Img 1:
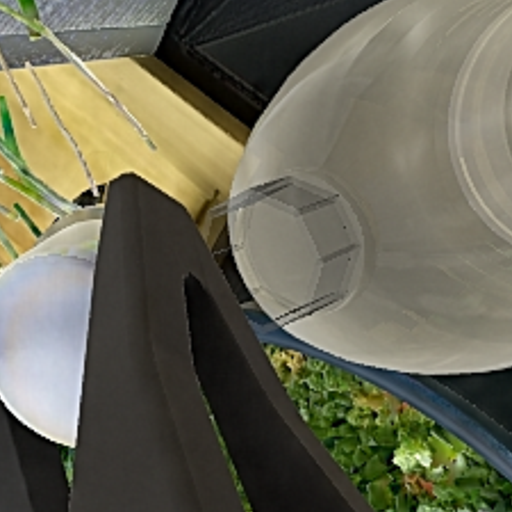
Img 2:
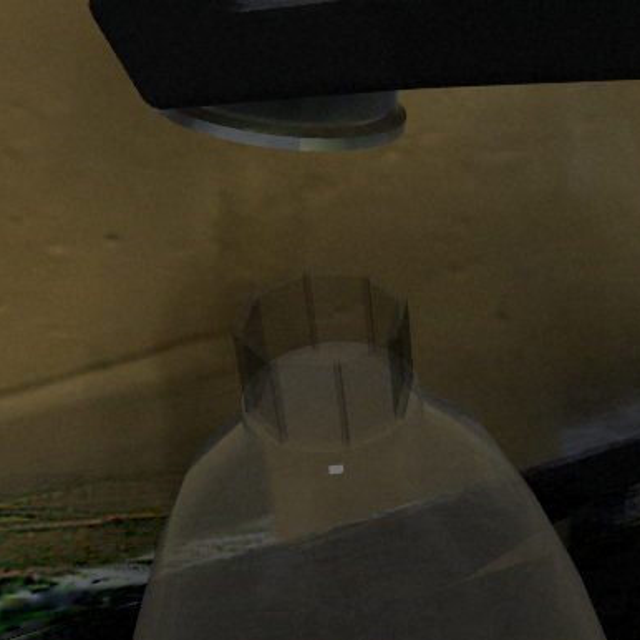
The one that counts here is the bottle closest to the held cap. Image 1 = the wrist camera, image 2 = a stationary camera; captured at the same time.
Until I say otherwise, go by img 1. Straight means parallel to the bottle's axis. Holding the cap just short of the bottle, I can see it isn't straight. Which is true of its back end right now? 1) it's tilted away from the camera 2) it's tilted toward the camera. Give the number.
2
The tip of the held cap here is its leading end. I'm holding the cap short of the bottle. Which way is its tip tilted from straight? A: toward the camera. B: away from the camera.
B
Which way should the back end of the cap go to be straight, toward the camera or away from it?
Away from the camera, by 11.9°.
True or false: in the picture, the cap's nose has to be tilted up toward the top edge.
False
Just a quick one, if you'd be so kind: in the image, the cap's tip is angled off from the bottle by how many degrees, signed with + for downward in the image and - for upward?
-10.4°
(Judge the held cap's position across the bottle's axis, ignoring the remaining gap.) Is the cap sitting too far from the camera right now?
Yes
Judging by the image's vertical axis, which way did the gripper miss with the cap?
Up
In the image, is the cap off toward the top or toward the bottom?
Top
